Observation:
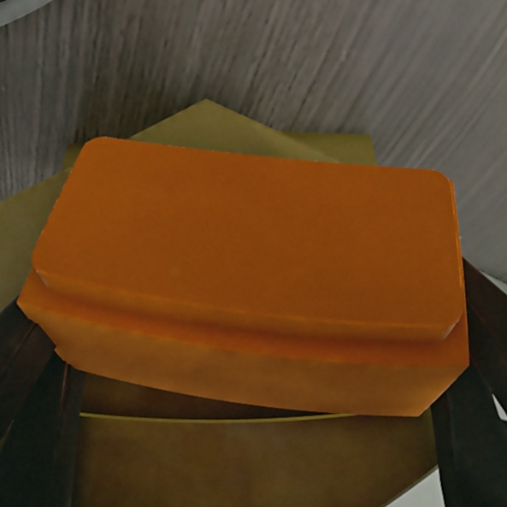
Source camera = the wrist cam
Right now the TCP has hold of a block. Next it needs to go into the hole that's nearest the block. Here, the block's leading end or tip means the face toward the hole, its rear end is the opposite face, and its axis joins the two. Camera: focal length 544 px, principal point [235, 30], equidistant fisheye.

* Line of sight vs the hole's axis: 8°
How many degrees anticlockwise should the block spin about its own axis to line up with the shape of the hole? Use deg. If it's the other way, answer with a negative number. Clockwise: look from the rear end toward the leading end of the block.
10
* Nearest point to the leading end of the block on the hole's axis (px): [201, 333]
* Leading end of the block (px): [252, 322]
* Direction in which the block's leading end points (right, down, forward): [0.03, 0.81, 0.58]
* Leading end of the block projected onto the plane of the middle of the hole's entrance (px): [252, 327]
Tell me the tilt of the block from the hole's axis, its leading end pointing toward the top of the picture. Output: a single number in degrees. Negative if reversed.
-15
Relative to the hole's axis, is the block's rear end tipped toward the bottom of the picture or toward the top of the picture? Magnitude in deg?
Up, 15°
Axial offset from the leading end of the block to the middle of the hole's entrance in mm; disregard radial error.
Can't tell exactly when looking along the axis: about 0 to 12 mm. A look from the side would settle it.
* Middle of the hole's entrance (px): [204, 338]
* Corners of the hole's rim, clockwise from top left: [54, 252], [360, 248], [376, 412], [41, 410]
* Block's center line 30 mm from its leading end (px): [251, 242]
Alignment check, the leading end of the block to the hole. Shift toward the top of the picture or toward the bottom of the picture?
Down
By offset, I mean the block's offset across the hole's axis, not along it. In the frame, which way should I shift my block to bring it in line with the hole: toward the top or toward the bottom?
bottom
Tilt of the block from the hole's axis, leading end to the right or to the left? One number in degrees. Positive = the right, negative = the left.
0
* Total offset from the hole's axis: 10.1 mm
